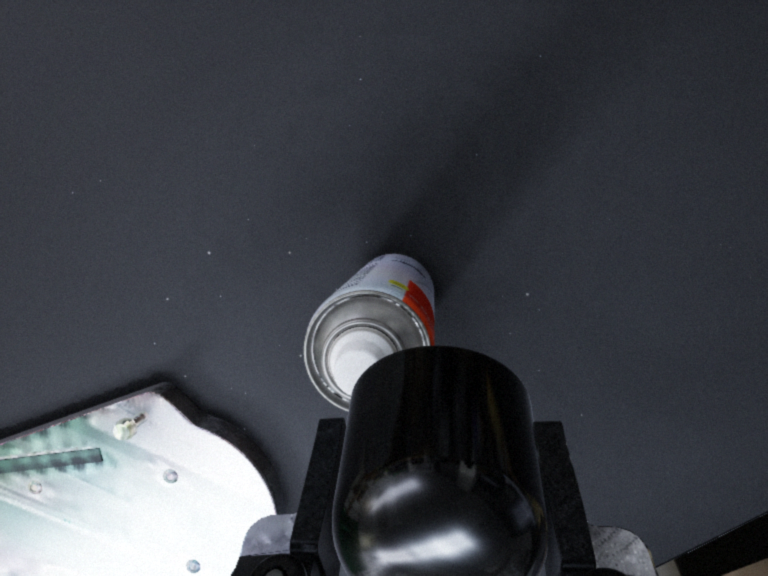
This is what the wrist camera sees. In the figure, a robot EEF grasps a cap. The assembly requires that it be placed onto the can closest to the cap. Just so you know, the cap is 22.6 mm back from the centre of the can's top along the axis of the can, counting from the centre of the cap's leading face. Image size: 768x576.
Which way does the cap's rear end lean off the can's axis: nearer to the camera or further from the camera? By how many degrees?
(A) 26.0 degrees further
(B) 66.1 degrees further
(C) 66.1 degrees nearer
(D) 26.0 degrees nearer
A
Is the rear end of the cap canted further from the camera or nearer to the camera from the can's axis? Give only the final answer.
further
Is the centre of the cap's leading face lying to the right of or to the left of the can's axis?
right
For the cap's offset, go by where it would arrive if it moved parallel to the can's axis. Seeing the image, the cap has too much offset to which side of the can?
The right
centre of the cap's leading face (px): (439, 411)
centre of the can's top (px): (357, 373)
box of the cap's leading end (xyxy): [350, 345, 531, 466]
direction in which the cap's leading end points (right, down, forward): [0.10, -0.58, 0.81]
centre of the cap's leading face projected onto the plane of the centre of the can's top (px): (438, 385)
